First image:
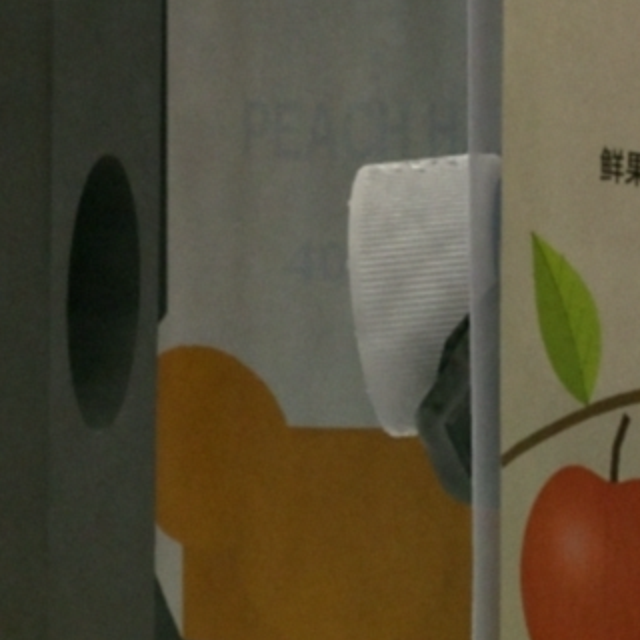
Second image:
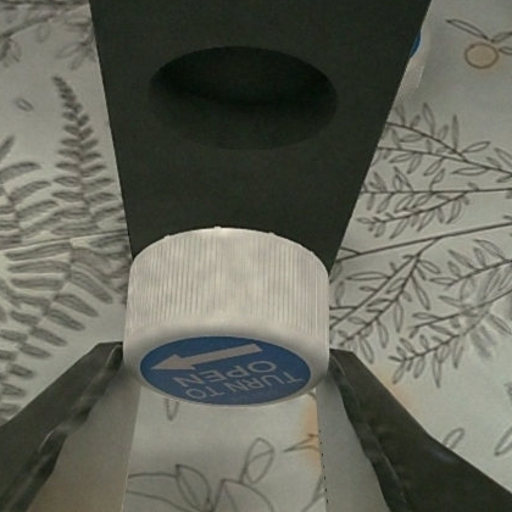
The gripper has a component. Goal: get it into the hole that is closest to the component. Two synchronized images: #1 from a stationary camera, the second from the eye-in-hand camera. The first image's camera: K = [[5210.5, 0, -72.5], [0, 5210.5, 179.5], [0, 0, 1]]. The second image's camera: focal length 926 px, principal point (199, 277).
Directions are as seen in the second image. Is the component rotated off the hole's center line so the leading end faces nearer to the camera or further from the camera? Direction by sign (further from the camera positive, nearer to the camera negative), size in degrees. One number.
8
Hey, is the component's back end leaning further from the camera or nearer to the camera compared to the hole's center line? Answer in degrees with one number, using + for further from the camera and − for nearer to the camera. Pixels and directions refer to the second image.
-8
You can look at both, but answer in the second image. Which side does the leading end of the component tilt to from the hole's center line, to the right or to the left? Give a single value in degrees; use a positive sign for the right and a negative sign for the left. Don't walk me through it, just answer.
-1
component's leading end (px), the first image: (377, 301)
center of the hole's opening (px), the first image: (104, 293)
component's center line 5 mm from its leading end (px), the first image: (422, 296)
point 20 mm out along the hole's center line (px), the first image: (278, 300)
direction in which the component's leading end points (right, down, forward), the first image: [-0.95, 0.11, 0.28]
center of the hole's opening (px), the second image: (241, 103)
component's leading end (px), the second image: (228, 279)
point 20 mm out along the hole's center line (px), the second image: (234, 213)
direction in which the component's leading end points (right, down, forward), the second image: [0.05, -0.87, 0.49]
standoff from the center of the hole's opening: 31.3 mm
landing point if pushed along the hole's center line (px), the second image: (239, 102)
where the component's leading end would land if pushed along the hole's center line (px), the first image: (103, 291)
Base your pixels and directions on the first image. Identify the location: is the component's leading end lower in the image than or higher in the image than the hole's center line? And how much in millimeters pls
higher, 0.3 mm
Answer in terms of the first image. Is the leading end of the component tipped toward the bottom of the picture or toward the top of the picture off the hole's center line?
down
